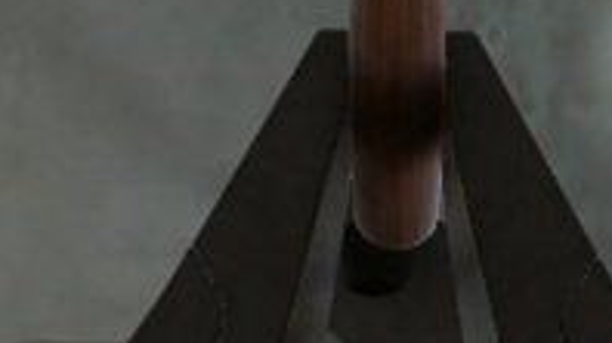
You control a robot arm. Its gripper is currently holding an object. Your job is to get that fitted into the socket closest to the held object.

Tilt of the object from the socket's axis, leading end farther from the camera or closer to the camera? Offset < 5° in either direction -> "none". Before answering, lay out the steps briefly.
If it were straight, the object would be seen about 29° from end-on
It's seen about 22° from end-on
Its tail end leans 29 - 22 = 7° closer to the camera, so its leading end points farther from the camera
Final answer: farther
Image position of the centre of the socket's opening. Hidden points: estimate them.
(373, 255)
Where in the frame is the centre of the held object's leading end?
(395, 214)
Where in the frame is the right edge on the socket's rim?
(416, 255)
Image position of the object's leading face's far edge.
(395, 175)
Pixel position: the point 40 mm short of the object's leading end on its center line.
(396, 77)
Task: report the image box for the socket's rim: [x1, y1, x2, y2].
[331, 215, 416, 296]
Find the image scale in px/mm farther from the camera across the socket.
6.3
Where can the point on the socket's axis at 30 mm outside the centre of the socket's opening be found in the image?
(371, 146)
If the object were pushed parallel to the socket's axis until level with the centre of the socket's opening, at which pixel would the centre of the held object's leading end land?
(395, 255)
